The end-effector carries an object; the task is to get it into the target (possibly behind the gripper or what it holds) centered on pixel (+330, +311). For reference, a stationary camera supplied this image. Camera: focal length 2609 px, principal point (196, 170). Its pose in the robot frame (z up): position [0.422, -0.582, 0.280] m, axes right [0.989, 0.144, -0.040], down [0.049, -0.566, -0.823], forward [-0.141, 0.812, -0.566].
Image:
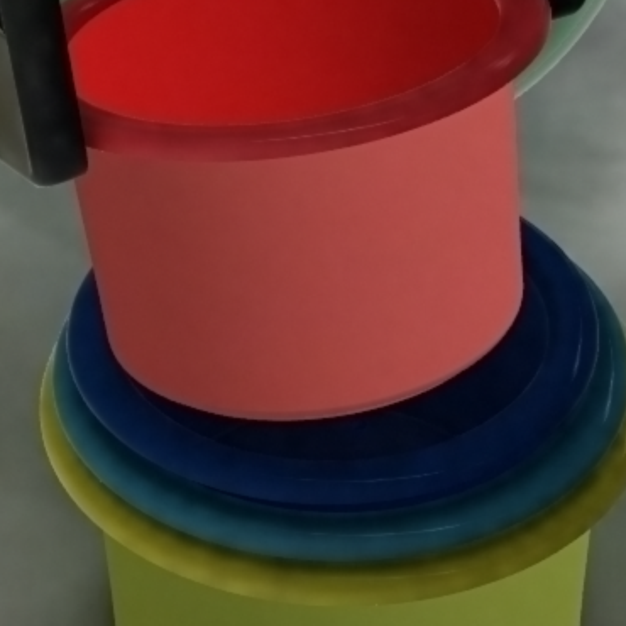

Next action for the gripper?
Tilt the object's top 6 degrees right and 8 degrees towards the camera, pivoting on its bottom. Shift the object 2 mm right and 11 mm away from the camera. Then push it straight in.
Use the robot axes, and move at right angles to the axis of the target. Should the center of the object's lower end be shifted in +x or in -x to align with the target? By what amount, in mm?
1 mm +x
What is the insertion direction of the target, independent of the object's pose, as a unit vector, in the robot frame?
[0.00, 0.00, -1.00]
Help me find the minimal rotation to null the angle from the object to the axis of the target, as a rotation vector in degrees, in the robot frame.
[8, 7, 0]
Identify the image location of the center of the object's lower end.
(315, 320)
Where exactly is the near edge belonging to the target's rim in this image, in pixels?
(333, 458)
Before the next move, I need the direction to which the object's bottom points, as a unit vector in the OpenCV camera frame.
[0.13, 0.89, 0.43]
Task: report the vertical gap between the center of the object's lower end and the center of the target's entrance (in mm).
7
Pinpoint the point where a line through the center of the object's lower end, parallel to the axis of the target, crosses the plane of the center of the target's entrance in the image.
(316, 359)
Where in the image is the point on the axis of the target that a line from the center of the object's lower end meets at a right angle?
(330, 272)
